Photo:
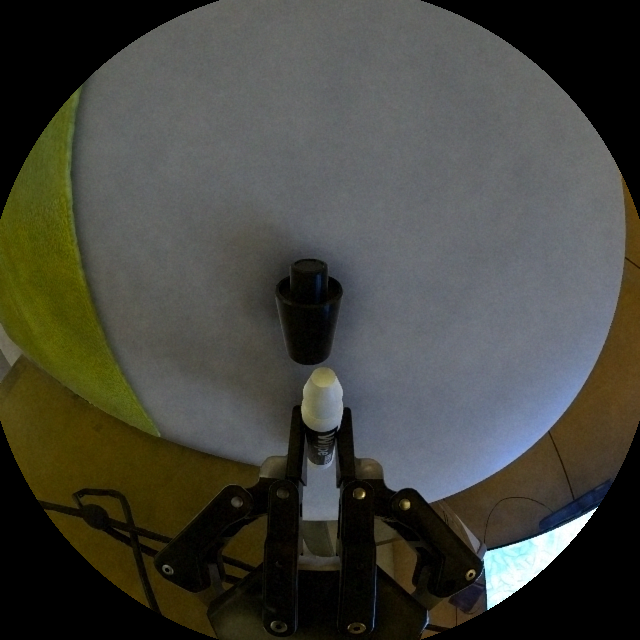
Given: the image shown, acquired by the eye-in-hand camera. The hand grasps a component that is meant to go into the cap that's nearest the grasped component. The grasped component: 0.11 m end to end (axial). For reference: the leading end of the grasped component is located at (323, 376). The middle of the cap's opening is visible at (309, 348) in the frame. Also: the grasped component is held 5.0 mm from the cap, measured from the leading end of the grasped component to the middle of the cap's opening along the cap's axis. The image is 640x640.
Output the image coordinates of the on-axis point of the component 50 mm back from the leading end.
(321, 430)
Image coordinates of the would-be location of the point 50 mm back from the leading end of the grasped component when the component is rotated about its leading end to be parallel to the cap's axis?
(319, 437)
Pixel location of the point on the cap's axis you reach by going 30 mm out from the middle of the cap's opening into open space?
(309, 397)
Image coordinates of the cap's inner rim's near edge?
(308, 364)
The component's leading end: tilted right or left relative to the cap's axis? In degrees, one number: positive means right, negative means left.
-1
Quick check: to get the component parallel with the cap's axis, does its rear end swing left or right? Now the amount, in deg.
left, 1°
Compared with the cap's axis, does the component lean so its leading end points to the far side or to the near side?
near side
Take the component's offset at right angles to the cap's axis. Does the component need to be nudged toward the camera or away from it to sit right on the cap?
Away from it
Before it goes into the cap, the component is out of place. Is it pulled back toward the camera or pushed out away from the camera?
Pulled back
